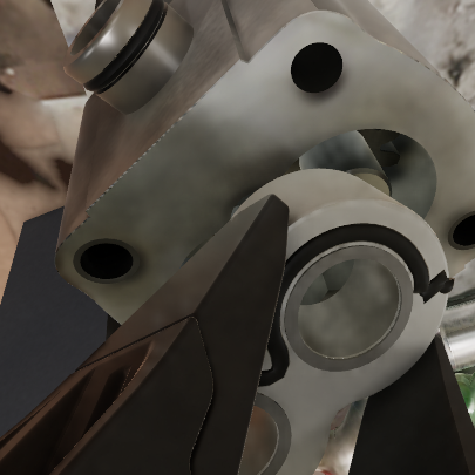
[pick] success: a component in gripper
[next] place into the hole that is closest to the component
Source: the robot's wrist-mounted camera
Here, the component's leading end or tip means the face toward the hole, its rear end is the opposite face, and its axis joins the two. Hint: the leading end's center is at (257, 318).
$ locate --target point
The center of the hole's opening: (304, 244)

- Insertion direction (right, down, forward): [-0.22, -0.61, 0.76]
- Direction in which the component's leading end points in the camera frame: [-0.31, -0.29, 0.90]
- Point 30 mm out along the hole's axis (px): (336, 341)
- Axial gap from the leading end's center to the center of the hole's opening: 21 mm
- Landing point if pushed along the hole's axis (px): (244, 251)

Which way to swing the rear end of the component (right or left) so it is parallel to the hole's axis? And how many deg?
Left, 9°

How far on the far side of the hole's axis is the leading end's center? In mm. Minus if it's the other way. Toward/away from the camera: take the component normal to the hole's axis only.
-3

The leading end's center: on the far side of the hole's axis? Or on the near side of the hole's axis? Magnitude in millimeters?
Near side, 3 mm

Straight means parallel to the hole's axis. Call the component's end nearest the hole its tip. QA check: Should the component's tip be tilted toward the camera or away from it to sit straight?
The tip should be tilted 19° toward the camera.

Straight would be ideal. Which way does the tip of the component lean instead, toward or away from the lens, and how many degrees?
Away from the lens, 19°
